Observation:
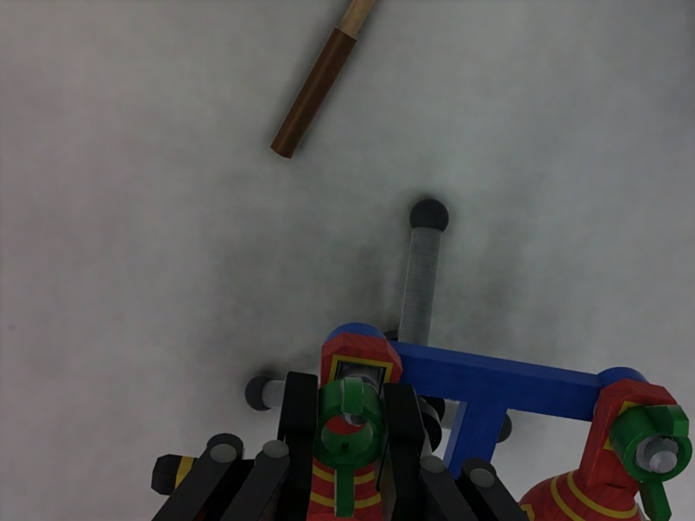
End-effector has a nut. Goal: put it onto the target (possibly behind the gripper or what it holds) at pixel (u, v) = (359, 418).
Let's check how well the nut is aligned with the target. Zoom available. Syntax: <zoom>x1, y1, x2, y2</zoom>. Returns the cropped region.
<zoom>270, 350, 400, 480</zoom>
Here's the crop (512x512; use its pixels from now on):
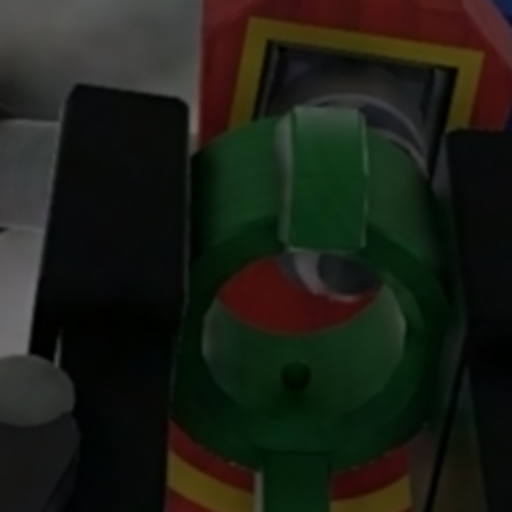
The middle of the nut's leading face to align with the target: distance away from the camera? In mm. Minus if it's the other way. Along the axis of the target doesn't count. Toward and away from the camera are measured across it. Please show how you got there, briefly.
Leading end at [296, 239], target at [350, 269]
Gap along the axis ≈ 3.4 mm
Pushed straight on, it lands at [295, 206]
Its miss has a component of 65.8 px towards the camera
Scale that way ≈ 13.34 px/mm
Offset = 65.8 / 13.34 = 4.9 mm
Final answer: 4.9
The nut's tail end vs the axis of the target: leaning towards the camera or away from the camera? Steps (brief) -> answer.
If it were straight, the nut would be seen about 36° from end-on
It's seen about 34° from end-on
Its tail end leans 36 - 34 = 2° towards the camera, so its leading end points away from the camera
Final answer: Towards
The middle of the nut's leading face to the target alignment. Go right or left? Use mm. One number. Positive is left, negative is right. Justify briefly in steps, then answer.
Leading end at [296, 239], target at [350, 269]
Gap along the axis ≈ 3.4 mm
Pushed straight on, it lands at [295, 206]
Its miss has a component of 51.3 px left
Scale that way ≈ 16.03 px/mm
Offset = 51.3 / 16.03 = 3.2 mm
Final answer: -3.2
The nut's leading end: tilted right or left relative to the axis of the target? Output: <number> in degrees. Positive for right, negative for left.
-1
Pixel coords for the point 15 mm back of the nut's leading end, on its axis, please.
[307, 394]
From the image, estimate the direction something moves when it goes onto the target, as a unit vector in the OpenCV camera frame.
[-0.03, -0.39, 0.92]
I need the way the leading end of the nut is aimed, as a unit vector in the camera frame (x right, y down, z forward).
[-0.04, -0.36, 0.93]
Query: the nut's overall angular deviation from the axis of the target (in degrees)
2°
